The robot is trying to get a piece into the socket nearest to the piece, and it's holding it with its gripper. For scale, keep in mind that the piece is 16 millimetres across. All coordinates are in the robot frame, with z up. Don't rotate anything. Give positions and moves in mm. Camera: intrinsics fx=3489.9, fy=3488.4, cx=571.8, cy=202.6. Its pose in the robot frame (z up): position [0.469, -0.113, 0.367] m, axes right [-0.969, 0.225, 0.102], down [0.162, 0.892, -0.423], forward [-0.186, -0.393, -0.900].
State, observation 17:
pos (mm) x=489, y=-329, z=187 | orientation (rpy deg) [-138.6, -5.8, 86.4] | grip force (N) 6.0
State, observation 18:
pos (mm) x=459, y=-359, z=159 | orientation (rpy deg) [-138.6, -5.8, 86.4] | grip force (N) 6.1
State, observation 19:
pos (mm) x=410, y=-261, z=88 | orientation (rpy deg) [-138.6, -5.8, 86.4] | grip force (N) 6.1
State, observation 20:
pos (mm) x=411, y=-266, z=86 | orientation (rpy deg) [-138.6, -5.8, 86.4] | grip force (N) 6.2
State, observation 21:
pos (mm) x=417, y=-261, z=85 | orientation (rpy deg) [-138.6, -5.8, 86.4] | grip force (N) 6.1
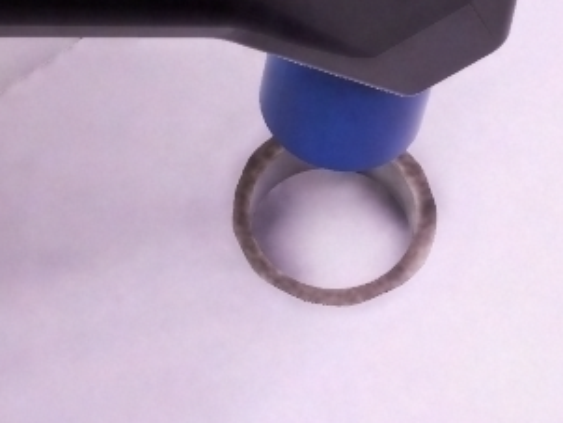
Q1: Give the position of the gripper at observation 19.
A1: x=410, y=-261, z=88
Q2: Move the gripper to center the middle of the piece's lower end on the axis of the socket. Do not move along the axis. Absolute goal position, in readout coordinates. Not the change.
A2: x=416, y=-265, z=85
